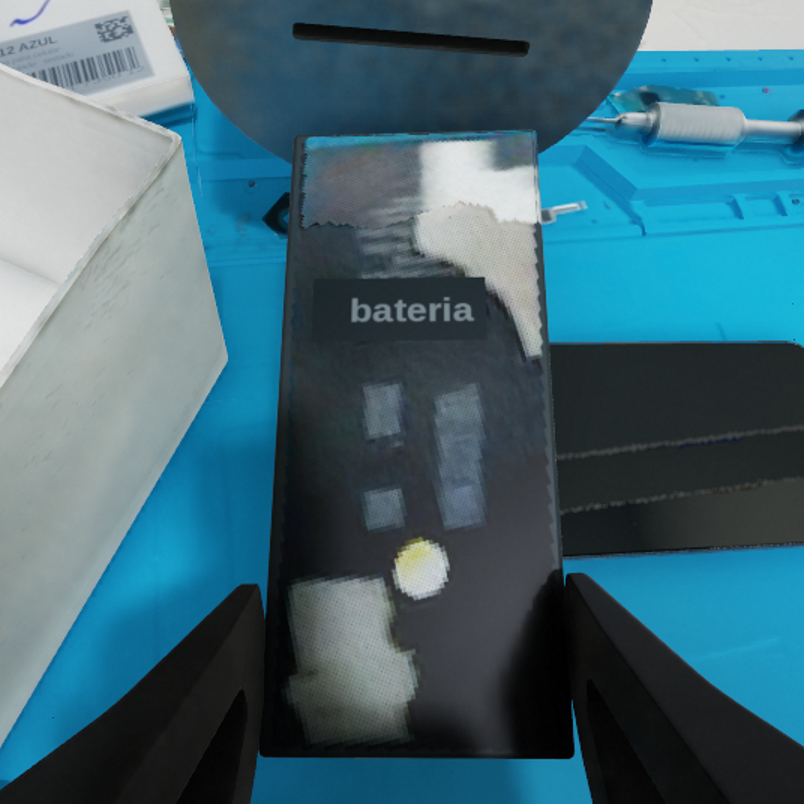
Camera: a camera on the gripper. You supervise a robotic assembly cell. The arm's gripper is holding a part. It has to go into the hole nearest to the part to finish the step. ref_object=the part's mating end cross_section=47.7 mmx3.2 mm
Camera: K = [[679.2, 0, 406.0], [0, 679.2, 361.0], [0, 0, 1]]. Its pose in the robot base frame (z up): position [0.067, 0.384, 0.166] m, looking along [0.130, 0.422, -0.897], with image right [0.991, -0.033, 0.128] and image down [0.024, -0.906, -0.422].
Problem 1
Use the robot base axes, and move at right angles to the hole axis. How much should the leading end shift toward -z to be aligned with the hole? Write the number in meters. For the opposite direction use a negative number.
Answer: -0.0050
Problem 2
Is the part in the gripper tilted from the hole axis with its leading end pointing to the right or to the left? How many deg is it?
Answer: right, 2°
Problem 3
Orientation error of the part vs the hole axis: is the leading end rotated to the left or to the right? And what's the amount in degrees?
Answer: right, 2°
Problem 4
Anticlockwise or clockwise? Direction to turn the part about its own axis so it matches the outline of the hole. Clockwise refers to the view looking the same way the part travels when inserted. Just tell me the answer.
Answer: clockwise
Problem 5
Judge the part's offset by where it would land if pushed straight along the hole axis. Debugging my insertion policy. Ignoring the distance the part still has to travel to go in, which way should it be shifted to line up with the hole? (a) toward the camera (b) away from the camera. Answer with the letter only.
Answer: a
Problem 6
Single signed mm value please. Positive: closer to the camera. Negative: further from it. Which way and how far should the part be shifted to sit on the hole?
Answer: 5.0
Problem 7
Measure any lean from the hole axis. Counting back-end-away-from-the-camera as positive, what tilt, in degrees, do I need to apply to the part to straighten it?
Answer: -8 degrees
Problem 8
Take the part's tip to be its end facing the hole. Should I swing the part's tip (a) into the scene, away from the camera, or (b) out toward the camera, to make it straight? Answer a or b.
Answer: a
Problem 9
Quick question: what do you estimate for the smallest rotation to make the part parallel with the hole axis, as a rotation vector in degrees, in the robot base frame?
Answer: [-8, 0, 1]
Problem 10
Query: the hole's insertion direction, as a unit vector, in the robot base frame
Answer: [0.00, 1.00, 0.00]
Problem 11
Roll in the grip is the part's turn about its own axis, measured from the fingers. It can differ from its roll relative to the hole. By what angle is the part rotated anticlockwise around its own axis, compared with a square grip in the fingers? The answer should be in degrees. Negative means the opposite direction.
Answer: 0
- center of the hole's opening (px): (413, 40)
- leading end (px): (414, 133)
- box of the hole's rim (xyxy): [292, 22, 531, 57]
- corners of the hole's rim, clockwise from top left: (292, 22), (531, 41), (526, 57), (292, 39)
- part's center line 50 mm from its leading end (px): (414, 378)
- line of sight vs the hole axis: 40°
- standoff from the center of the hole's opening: 0.0201 m
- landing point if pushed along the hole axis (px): (410, 60)
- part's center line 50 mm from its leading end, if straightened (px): (426, 364)
